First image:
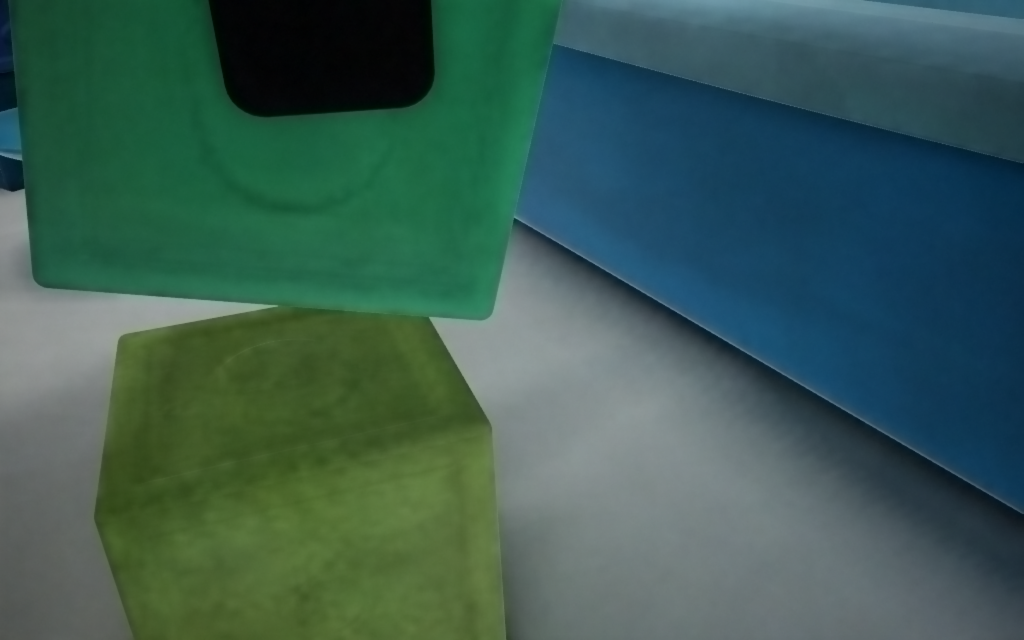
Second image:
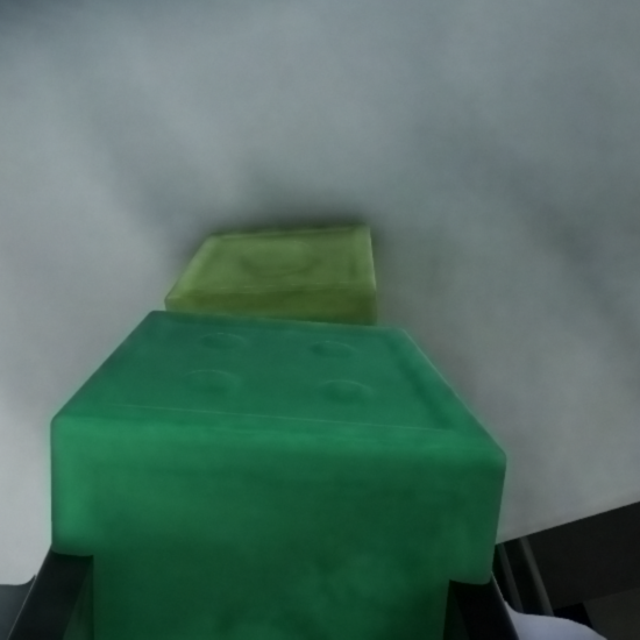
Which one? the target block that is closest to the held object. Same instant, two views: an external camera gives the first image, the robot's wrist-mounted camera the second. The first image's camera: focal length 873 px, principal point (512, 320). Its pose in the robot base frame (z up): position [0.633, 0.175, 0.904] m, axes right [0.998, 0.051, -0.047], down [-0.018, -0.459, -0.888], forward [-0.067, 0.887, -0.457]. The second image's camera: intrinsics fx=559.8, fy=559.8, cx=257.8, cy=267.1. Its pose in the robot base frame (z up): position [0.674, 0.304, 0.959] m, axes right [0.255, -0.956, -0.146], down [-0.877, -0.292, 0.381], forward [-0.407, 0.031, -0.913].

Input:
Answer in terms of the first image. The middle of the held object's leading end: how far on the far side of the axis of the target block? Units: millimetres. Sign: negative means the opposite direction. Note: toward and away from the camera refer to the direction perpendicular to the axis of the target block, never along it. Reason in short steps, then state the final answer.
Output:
The first image: leading end at (288, 214), target block at (284, 372)
The second image: leading end at (269, 436), target block at (276, 385)
Let g be the gap along the axis, d the offset away from the first image's camera, and s the offset to the right in the first image
s ≈ 5.0 mm
In the first image it looks 22.8 mm out along the axis: 0.88 g + 0.48 d - 0.01 s = 22.8
In the second image it looks 0.8 mm across the axis (right is positive): -0.97 d - 0.24 s = 0.8
Solving: g = 27.1 mm, d = -2.1 mm
Answer: -2.1
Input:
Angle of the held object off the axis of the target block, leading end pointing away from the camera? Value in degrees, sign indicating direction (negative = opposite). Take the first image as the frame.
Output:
8
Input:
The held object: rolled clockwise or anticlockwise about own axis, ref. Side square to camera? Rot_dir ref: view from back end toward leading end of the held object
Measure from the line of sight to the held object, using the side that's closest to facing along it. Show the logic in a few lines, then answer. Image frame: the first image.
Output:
Across its leading end, its midline runs from (89, 193) to (469, 232)
Square to the camera, that would run from (88, 195) to (469, 230)
So it's rolled about 2° clockwise
Answer: Clockwise
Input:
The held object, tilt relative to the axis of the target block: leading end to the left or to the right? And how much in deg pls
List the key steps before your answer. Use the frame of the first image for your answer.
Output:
Leading end at (288, 214)
10 mm back along its center line: (293, 150)
If it were straight, that would be at (277, 147)
The difference has a component of 14.8 px to the right
At about 7.21 px/mm, that's 14.8 / 7.21 = 2.1 mm
Its back end leans asin(2.1 / 10) = 12° that way, so its leading end points to the left
Answer: Left, 12°
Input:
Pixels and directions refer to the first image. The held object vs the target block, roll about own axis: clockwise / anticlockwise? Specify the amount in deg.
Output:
Clockwise, 10°
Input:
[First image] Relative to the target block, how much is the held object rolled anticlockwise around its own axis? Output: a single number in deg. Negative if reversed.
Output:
-10
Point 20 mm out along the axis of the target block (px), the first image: (262, 259)
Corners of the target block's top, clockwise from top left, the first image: (115, 332), (409, 279), (495, 423), (89, 516)
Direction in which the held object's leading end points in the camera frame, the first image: [-0.19, 0.84, 0.51]
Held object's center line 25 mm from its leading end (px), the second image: (268, 504)
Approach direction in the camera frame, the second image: [0.15, -0.38, 0.91]
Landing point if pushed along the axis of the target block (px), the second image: (282, 369)
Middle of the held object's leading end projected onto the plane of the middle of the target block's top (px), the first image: (316, 372)
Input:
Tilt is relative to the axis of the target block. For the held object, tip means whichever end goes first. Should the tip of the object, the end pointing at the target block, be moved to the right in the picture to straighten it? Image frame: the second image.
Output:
Yes
